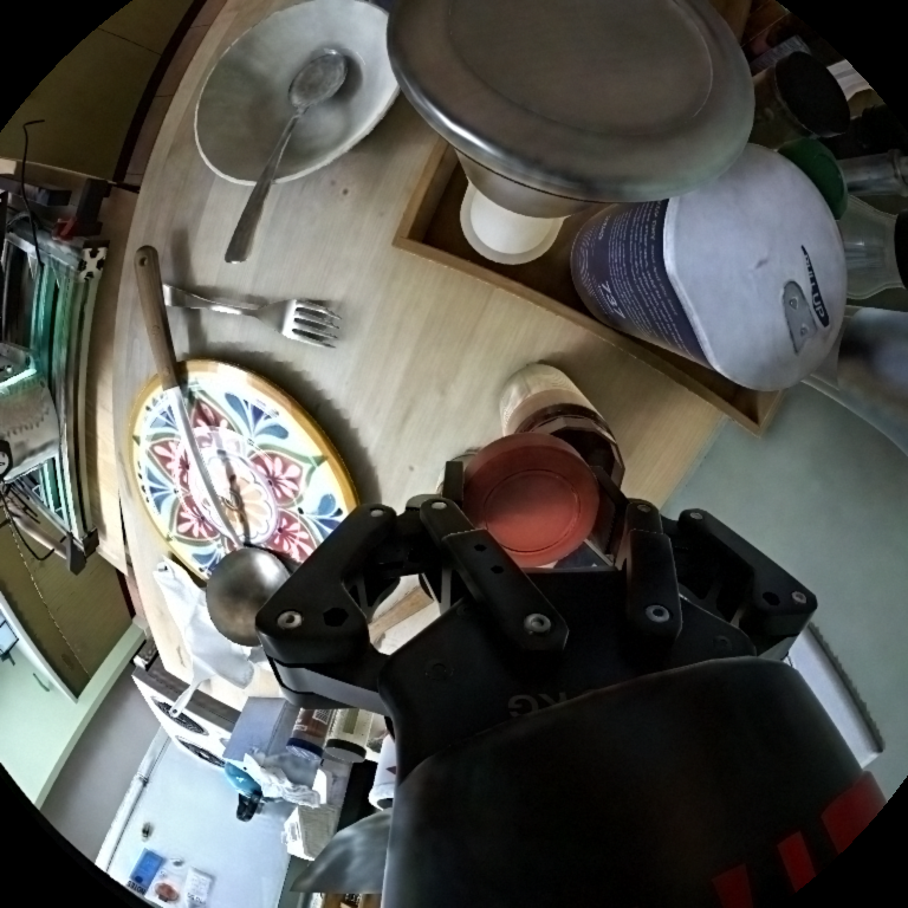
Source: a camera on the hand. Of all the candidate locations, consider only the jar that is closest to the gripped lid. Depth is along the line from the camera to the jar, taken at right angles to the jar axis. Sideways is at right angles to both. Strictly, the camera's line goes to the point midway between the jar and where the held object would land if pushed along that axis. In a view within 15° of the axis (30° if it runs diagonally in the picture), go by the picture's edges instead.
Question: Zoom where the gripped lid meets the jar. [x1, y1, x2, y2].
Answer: [300, 310, 670, 680]
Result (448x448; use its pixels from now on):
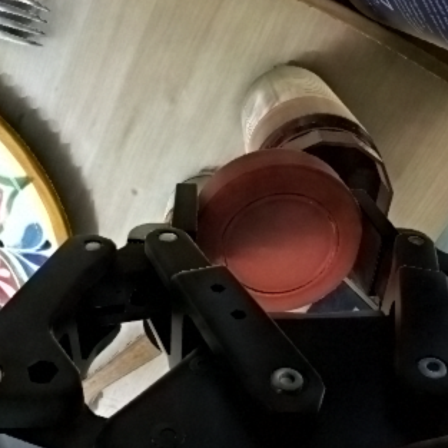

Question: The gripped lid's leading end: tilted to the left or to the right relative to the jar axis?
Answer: Left

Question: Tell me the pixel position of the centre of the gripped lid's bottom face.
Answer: (272, 224)

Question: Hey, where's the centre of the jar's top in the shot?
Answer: (329, 204)

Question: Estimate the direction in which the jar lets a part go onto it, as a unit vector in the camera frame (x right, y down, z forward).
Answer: [0.08, -0.43, 0.90]

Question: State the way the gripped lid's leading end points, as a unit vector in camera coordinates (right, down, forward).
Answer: [0.00, -0.40, 0.91]

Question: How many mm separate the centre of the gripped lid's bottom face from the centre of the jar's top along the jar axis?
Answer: 9 mm

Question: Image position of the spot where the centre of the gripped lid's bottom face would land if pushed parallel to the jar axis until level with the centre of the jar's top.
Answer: (270, 210)
